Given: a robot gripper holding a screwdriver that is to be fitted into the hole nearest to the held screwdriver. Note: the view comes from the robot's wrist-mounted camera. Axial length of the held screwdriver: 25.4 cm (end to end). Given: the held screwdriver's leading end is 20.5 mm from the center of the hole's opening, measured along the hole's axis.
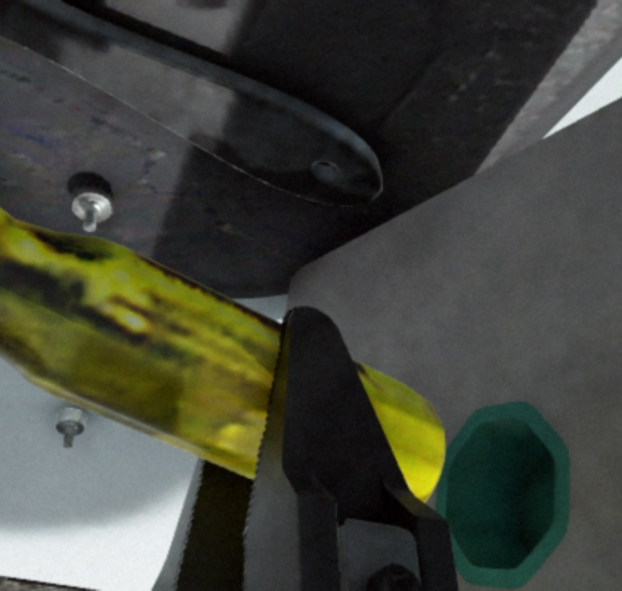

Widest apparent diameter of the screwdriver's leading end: 113 px
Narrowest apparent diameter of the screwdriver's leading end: 59 px
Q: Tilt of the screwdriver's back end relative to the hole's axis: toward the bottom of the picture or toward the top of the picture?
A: Up
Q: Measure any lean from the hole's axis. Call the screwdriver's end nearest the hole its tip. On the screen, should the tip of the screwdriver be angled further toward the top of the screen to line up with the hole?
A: Yes
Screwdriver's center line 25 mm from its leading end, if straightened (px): (283, 435)
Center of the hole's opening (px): (496, 491)
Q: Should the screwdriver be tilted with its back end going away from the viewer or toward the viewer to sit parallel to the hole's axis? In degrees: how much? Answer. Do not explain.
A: 6.6° toward
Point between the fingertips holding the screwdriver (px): (273, 346)
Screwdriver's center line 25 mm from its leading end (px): (283, 408)
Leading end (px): (416, 470)
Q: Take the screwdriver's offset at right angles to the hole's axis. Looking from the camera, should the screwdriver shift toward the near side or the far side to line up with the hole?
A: Far side
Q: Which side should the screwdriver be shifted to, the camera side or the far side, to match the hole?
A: The far side, 3.5 mm.
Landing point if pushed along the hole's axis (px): (510, 495)
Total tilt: 11.1°
